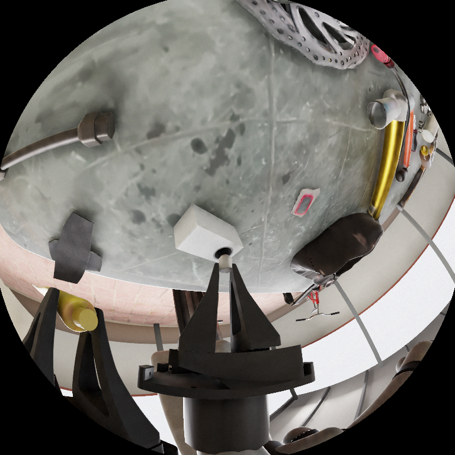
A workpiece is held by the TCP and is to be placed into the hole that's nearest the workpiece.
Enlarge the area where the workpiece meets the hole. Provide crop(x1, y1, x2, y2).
crop(180, 220, 280, 320)
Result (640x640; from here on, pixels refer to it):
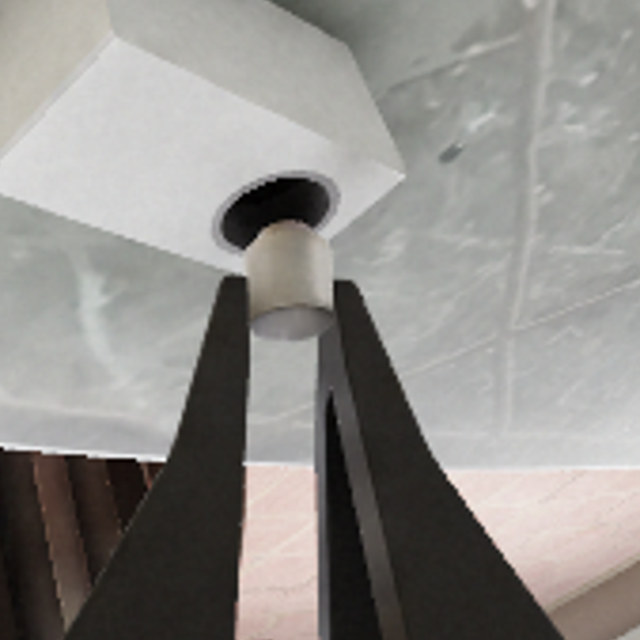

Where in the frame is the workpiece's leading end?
(285, 234)

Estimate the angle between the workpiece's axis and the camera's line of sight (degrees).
58°

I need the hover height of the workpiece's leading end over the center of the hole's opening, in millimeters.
4 mm

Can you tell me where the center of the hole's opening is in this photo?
(276, 215)

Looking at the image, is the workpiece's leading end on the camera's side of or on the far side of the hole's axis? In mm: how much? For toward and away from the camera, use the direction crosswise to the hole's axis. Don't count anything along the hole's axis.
0 mm

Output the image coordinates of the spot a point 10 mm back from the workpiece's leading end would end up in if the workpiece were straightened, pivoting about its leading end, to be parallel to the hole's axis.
(305, 291)

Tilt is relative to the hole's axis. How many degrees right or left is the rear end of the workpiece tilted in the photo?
12° left.

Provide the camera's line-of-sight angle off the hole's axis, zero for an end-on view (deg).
55°

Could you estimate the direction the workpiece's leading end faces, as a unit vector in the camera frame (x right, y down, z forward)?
[-0.10, -0.74, 0.67]

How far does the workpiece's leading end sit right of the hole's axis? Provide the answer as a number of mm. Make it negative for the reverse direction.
0
